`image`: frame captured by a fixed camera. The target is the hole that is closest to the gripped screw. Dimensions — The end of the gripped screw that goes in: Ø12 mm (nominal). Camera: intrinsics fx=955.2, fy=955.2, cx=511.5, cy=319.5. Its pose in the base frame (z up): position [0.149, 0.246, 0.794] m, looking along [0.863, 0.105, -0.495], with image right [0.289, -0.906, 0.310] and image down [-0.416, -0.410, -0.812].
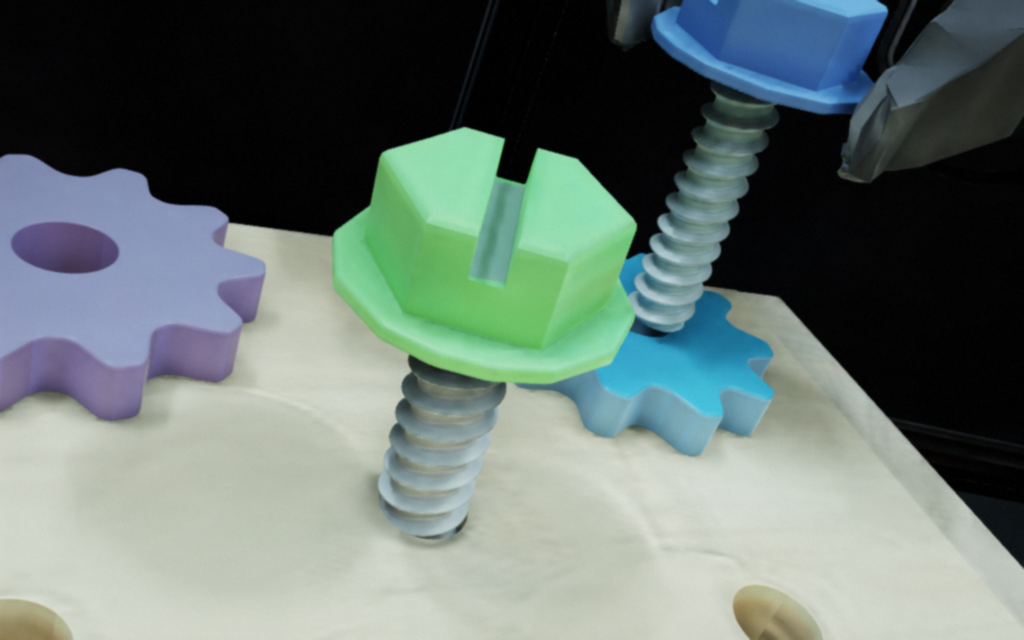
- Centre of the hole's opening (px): [636, 314]
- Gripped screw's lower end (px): [653, 315]
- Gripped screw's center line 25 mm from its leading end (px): [704, 190]
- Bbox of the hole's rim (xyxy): [601, 293, 671, 336]
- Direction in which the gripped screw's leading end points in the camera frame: [-0.25, 0.80, 0.55]
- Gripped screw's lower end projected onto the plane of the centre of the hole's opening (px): [650, 322]

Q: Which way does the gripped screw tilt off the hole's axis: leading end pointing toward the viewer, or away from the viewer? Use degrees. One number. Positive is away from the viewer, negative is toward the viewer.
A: 4

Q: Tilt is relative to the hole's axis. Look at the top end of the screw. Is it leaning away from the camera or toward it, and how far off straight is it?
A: Toward the camera, 4 degrees

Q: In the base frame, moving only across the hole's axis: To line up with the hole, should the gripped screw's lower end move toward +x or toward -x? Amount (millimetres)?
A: 0.9 mm +x

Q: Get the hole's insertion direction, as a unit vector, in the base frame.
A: [0.00, 0.00, -1.00]

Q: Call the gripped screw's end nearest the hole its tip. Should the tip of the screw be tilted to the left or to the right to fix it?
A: The tip should be tilted to the left.

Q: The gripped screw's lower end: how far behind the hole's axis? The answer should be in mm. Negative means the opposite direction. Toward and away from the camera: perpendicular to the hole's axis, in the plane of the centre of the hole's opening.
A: -0.9

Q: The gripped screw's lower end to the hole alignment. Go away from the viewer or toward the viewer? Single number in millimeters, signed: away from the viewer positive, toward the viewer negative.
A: 0.9

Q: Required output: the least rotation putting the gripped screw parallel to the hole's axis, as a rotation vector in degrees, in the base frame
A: [3, 4, 0]

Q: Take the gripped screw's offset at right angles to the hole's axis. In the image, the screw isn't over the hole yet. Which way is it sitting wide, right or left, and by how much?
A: Right, 2.8 mm

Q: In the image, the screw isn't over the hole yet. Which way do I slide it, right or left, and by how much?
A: Left, 2.8 mm
